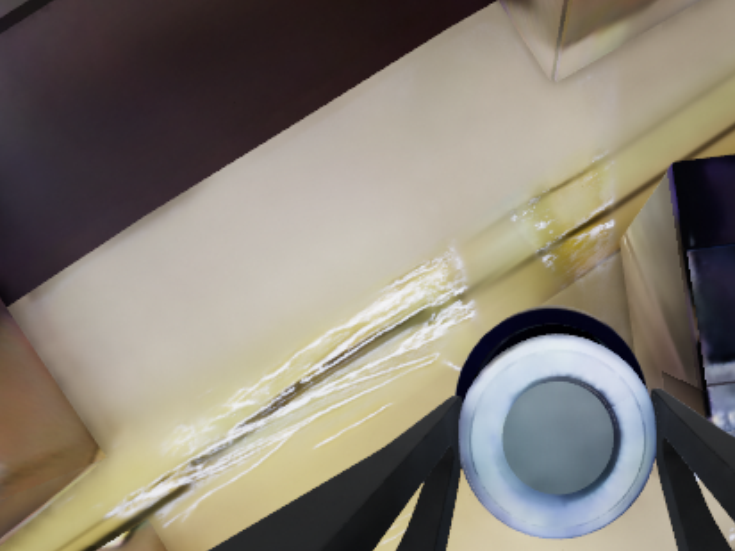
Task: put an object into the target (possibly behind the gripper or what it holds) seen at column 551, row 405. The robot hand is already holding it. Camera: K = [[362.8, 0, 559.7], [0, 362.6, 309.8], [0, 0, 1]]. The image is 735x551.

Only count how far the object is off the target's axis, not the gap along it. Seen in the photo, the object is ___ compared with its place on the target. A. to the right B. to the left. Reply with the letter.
A
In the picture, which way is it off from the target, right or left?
right
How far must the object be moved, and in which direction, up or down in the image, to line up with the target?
2 mm up
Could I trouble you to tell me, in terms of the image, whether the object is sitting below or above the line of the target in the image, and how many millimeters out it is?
Below, 2 mm
